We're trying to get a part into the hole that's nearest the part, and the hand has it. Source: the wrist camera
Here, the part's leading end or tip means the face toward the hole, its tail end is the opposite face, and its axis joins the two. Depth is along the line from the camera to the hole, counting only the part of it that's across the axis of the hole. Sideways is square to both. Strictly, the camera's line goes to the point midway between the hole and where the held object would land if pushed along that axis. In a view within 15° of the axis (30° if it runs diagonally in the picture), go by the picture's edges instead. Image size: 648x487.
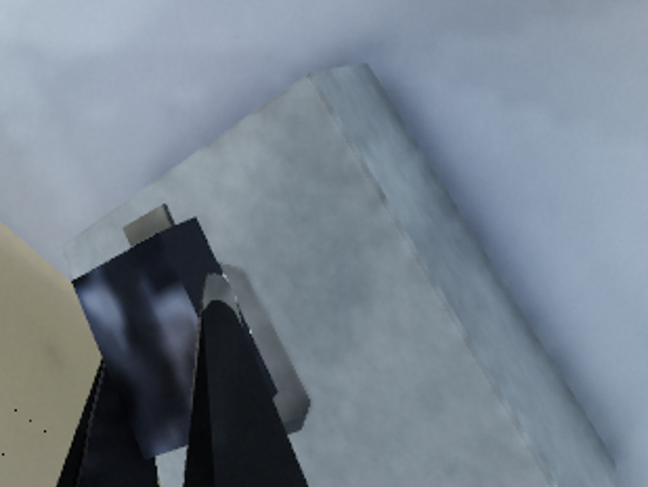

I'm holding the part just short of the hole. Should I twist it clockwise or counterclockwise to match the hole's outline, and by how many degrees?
Counterclockwise, 2 degrees.

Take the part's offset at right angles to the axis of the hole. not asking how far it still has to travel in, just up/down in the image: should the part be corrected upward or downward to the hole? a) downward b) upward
a

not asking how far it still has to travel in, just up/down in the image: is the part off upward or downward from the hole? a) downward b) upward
b

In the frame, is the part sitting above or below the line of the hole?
Above

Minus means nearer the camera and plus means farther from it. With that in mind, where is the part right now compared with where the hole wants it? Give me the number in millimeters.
-24.7 mm

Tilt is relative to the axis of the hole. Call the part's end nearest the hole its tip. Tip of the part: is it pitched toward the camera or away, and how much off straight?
Away, 3°
